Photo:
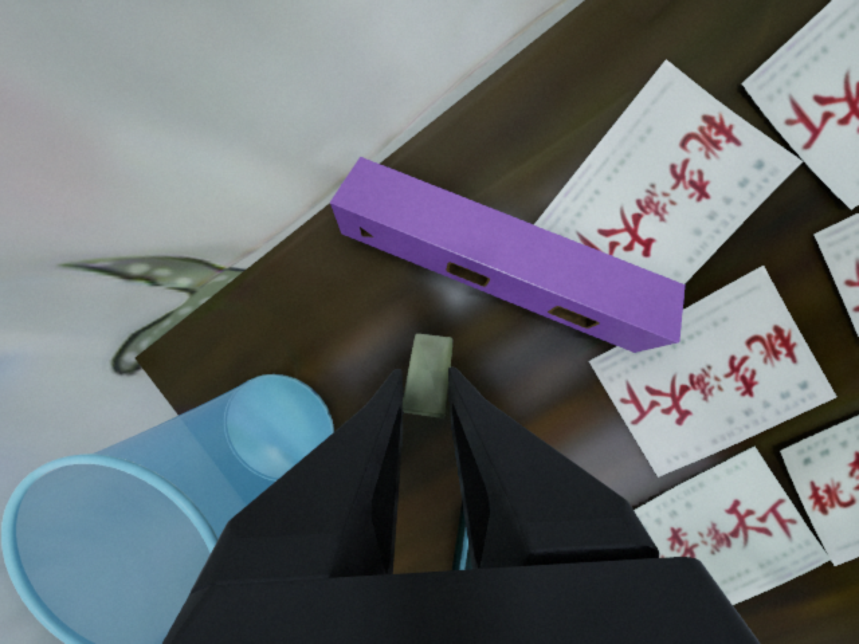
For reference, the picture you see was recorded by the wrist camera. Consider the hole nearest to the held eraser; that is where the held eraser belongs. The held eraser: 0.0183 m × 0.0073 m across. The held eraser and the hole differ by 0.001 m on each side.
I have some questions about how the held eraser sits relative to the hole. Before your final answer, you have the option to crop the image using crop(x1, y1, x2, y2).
crop(280, 190, 540, 450)
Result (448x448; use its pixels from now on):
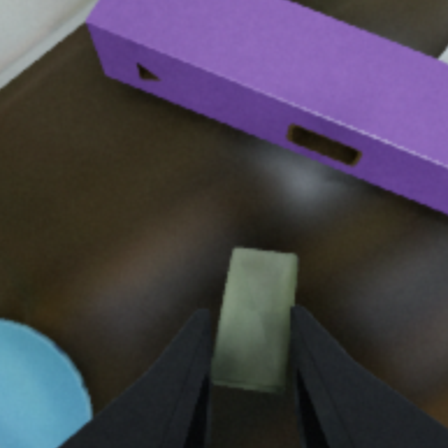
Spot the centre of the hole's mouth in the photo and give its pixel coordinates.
[323, 145]
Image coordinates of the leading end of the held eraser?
[265, 255]
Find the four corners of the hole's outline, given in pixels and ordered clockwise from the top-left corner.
[294, 124], [360, 151], [350, 165], [289, 140]
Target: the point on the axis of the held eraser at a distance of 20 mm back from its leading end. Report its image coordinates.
[255, 323]
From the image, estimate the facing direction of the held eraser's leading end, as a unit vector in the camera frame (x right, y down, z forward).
[0.14, -0.85, 0.51]
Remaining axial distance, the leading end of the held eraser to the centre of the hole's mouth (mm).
37 mm
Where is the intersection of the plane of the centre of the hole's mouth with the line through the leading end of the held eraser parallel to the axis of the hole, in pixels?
[310, 147]
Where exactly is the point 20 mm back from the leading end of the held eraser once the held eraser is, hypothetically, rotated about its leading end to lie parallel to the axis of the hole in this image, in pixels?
[238, 322]
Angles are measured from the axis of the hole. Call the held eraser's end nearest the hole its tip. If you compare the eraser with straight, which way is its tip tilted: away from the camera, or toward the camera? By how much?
Away from the camera, 13 degrees
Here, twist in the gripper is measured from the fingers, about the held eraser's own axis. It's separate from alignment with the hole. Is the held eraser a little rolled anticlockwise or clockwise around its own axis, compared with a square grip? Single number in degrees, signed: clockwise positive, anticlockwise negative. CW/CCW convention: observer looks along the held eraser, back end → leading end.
0
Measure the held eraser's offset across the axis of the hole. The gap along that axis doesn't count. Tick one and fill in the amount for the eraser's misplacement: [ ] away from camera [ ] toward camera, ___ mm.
Away from camera, 4 mm
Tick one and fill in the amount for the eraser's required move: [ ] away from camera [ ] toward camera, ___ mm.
Toward camera, 4 mm
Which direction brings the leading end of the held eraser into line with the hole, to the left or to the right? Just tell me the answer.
Right
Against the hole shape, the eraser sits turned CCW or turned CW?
CCW
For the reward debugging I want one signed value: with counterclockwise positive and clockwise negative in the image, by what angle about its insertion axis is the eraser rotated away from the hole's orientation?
9°
